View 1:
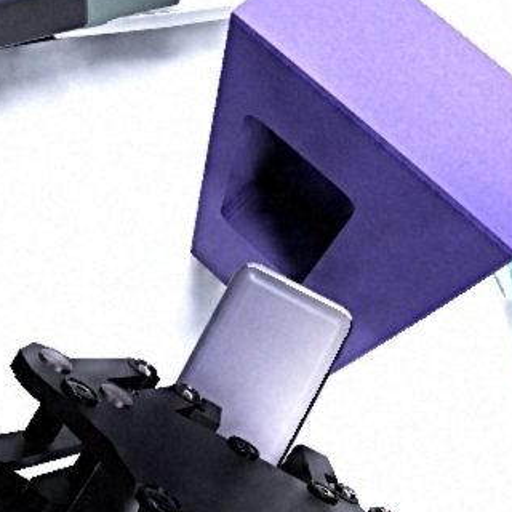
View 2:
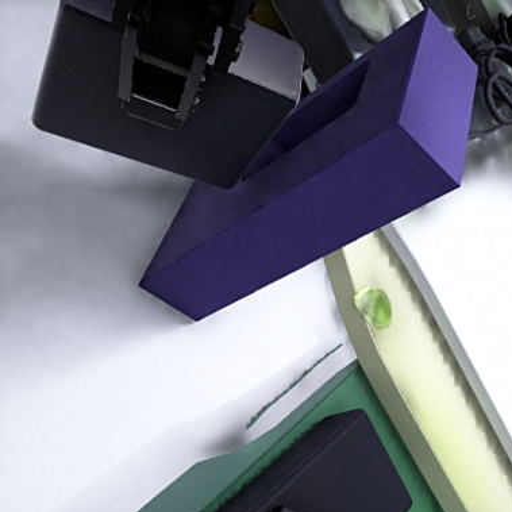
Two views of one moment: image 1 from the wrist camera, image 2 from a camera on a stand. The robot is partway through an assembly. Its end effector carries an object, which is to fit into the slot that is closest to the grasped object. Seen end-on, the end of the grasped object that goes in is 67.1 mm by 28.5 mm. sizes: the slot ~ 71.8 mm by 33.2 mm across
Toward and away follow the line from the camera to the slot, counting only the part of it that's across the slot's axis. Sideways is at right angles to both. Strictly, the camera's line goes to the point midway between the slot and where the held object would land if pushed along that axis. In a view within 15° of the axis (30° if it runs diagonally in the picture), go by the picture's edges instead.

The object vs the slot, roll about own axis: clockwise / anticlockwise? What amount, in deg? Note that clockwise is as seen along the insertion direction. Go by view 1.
3° clockwise
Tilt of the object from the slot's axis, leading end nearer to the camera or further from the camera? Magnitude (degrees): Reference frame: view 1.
13° nearer
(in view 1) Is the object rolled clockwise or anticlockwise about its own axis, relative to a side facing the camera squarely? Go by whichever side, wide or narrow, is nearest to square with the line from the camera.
clockwise
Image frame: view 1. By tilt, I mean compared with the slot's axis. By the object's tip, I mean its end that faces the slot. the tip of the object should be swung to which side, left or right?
right
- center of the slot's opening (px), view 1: [276, 212]
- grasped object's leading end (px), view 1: [290, 289]
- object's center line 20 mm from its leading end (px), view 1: [254, 358]
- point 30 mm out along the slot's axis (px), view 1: [198, 291]
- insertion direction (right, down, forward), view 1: [0.65, -0.64, 0.41]
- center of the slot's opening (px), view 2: [303, 123]
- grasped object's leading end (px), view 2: [267, 124]
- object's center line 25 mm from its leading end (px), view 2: [202, 99]
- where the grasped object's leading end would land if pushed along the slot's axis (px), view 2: [293, 147]
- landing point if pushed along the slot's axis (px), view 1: [324, 252]
